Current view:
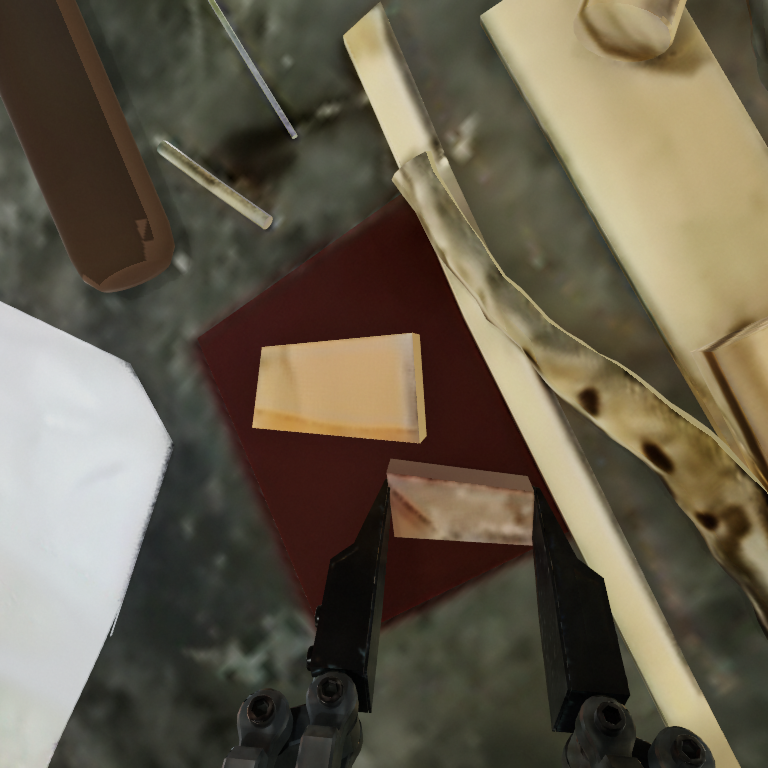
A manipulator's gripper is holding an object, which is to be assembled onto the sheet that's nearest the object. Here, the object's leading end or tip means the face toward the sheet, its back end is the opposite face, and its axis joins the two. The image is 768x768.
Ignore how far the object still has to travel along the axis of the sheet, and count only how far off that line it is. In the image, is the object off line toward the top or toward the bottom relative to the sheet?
Toward the bottom
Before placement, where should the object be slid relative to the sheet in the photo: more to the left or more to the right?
It should be slid more to the left.
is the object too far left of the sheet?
no
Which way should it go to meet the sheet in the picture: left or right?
Left
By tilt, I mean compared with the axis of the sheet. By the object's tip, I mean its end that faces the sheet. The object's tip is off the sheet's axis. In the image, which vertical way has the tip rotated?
Up
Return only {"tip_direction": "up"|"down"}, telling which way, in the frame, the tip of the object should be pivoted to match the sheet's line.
{"tip_direction": "down"}
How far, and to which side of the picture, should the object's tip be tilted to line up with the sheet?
5.0° to the right
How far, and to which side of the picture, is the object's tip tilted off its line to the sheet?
5.0° to the left
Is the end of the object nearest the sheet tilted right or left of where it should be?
left
